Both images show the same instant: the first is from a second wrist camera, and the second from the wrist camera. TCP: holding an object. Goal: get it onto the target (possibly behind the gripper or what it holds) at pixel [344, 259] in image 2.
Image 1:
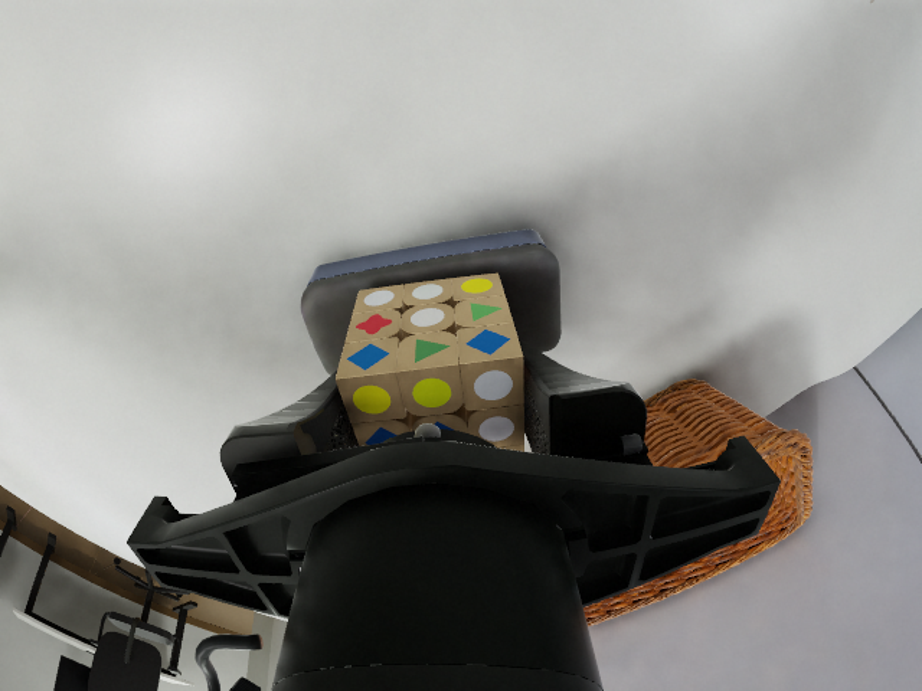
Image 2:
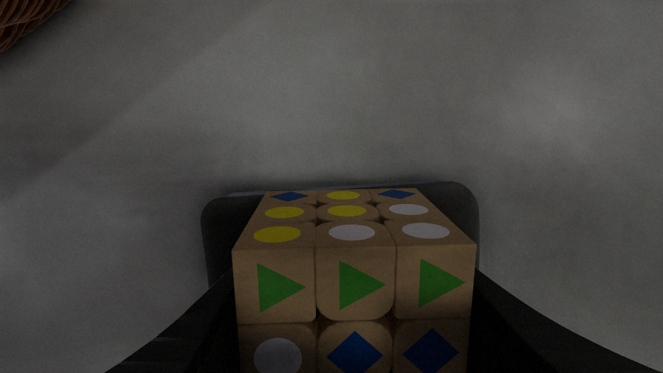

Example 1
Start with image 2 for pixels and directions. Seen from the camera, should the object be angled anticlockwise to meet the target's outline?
Yes
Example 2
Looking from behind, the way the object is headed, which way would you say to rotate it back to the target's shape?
Counterclockwise.
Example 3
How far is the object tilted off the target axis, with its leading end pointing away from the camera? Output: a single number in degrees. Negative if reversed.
-5
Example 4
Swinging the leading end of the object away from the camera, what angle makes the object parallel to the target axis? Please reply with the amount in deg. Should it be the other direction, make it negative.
5
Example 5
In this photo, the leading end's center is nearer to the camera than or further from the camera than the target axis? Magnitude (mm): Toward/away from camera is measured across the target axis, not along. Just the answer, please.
nearer, 2.4 mm
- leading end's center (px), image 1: [436, 339]
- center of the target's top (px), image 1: [433, 327]
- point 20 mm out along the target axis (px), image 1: [434, 357]
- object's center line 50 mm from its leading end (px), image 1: [438, 422]
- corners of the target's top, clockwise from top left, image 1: [294, 302], [557, 256], [559, 351], [333, 387]
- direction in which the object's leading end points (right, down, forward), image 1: [-0.05, -0.57, 0.82]
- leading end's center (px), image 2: [342, 259]
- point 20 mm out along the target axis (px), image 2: [347, 279]
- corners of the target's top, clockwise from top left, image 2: [200, 207], [478, 188], [479, 308], [214, 328]
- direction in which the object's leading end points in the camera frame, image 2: [-0.03, -0.23, 0.97]
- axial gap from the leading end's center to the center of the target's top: 5.6 mm
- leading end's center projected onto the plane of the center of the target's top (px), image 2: [341, 254]
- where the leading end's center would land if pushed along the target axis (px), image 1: [436, 331]
